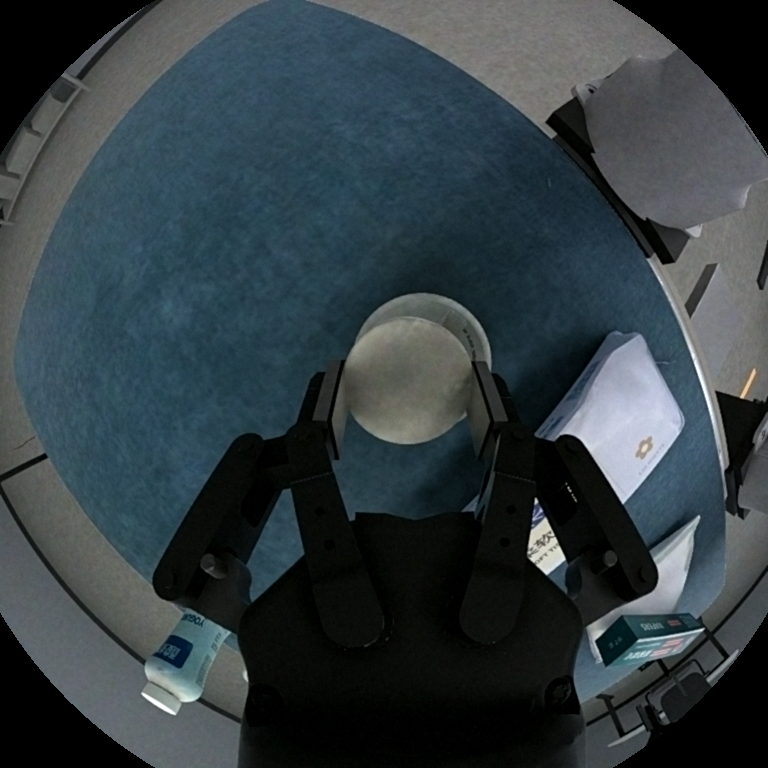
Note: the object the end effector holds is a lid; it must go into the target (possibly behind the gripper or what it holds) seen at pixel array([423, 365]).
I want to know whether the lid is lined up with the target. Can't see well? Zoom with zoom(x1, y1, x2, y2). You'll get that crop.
zoom(220, 210, 530, 520)
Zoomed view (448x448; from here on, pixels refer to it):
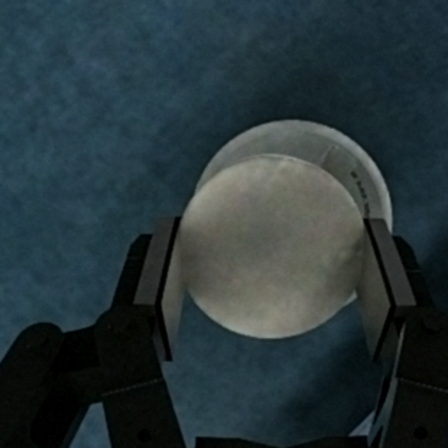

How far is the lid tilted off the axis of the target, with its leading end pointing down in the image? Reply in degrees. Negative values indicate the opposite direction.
-7

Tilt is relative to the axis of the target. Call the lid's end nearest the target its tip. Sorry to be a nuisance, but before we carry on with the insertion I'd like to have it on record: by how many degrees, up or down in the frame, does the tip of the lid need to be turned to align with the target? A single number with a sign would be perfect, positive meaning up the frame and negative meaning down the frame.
-7°

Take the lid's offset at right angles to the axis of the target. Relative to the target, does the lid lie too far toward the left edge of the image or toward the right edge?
It lies too far toward the left edge.

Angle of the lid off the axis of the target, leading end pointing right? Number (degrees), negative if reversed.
-1

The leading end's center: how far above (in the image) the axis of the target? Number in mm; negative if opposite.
-2.2

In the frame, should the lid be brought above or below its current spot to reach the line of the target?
Above
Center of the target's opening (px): [293, 224]
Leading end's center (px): [269, 236]
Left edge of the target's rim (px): [198, 223]
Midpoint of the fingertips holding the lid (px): [271, 248]
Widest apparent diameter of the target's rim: 187 px
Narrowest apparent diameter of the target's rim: 184 px
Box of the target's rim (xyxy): [199, 129, 384, 314]
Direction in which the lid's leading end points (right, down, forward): [0.03, -0.29, 0.96]

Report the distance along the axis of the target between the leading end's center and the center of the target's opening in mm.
Hard to tell from nearly end-on: about 9 to 26 mm. A look from the side would help.
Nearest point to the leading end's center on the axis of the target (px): [297, 229]
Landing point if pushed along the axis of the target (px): [268, 229]
